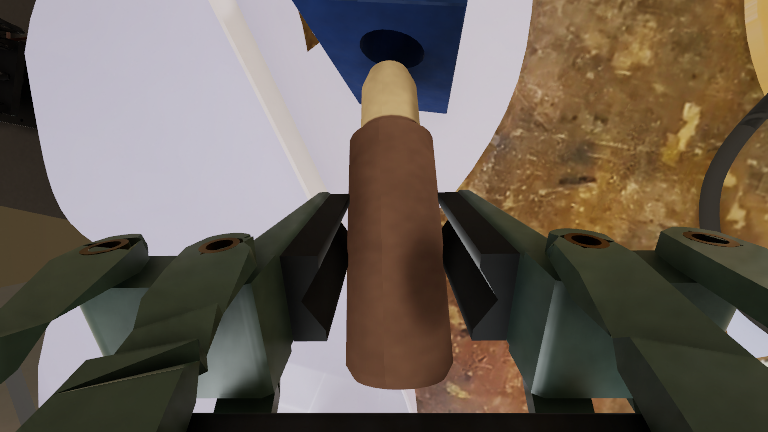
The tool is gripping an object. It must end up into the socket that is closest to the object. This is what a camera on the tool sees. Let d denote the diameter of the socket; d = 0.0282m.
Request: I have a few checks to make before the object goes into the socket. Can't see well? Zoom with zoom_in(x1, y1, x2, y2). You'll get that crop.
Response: zoom_in(230, 0, 620, 390)
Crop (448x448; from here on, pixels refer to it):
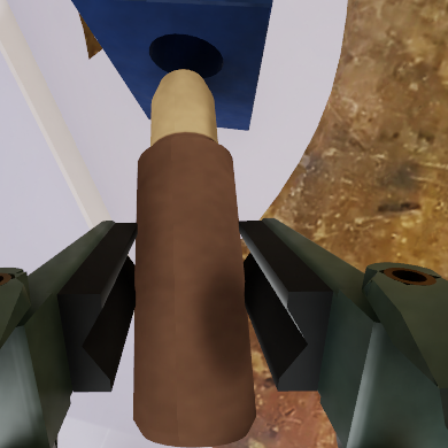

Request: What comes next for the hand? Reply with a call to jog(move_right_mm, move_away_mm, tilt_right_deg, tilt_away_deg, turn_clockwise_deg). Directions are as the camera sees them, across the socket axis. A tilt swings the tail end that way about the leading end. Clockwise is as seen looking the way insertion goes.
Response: jog(-0.2, -3.6, -10, 20, 0)

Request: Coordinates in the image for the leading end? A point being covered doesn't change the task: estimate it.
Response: (182, 86)

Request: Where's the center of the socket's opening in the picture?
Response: (186, 59)

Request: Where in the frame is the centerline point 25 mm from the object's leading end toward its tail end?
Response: (184, 142)

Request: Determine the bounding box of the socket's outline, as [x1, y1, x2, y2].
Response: [148, 33, 223, 79]

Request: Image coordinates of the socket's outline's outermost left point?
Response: (148, 51)

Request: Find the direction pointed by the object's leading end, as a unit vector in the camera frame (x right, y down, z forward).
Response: [-0.03, -0.96, 0.27]

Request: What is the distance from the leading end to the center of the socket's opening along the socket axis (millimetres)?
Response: 8.5

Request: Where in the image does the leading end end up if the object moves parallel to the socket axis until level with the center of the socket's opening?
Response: (185, 64)
